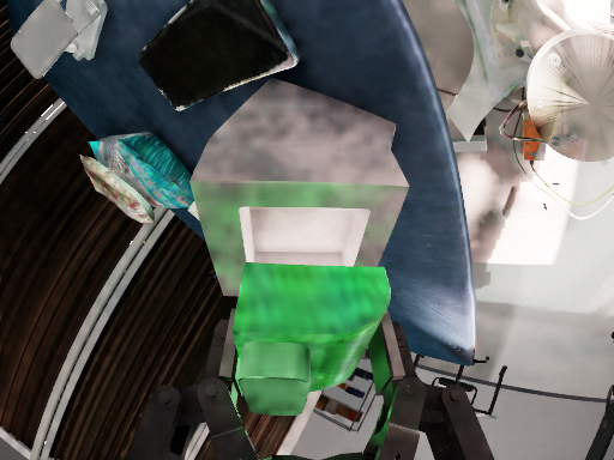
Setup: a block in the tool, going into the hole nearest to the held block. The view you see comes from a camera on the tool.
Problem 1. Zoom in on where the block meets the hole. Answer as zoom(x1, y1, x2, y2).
zoom(120, 140, 440, 460)
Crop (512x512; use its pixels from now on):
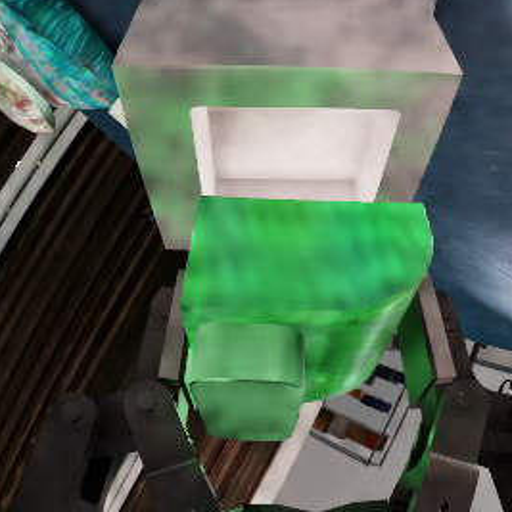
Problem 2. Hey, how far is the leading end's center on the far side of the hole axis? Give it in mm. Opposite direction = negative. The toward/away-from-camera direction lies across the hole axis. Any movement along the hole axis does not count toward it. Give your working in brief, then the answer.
Leading end at (303, 269), hole at (291, 181)
Gap along the axis ≈ 33.0 mm
Pushed straight in, it lands at (299, 188)
Its miss has a component of 6.9 px farther from the camera
Scale that way ≈ 1.71 px/mm
Offset = 6.9 / 1.71 = 4.0 mm
=> 4.0
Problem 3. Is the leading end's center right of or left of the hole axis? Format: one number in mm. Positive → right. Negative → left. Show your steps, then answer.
Leading end at (303, 269), hole at (291, 181)
Gap along the axis ≈ 33.0 mm
Pushed straight in, it lands at (299, 188)
Its miss has a component of 8.1 px right
Scale that way ≈ 2.79 px/mm
Offset = 8.1 / 2.79 = 2.9 mm
=> 2.9
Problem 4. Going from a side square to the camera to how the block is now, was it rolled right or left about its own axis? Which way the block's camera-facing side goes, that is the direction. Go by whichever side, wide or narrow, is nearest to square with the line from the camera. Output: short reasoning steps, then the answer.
Across its leading end, its midline runs from (207, 264) to (397, 270)
Square to the camera, that would run from (208, 270) to (399, 264)
So it's rolled about 6° right
=> Right
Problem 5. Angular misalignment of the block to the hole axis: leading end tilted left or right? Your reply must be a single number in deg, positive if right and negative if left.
1
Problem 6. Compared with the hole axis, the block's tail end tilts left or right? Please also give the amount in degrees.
Left, 1 deg
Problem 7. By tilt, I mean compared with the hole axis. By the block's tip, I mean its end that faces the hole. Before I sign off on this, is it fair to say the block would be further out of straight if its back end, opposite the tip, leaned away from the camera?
No
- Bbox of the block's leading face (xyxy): [198, 191, 425, 319]
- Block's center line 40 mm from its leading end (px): (307, 387)
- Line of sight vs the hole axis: 52 deg
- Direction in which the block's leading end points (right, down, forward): [-0.02, -0.63, 0.77]
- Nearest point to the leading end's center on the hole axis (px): (294, 264)
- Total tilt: 8 deg
